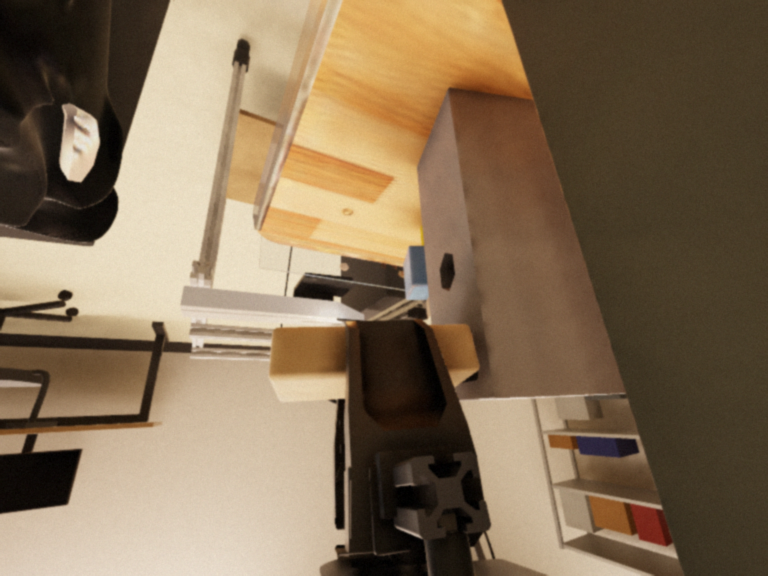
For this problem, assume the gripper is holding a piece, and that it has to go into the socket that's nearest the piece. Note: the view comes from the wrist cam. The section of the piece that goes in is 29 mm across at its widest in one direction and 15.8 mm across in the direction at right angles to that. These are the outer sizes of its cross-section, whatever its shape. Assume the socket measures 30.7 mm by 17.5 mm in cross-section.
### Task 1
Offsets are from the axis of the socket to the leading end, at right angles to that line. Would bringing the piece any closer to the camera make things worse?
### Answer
Yes
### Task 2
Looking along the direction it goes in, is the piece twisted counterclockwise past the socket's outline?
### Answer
Yes.
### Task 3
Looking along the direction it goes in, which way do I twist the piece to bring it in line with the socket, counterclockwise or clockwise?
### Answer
Twist it 11° clockwise.
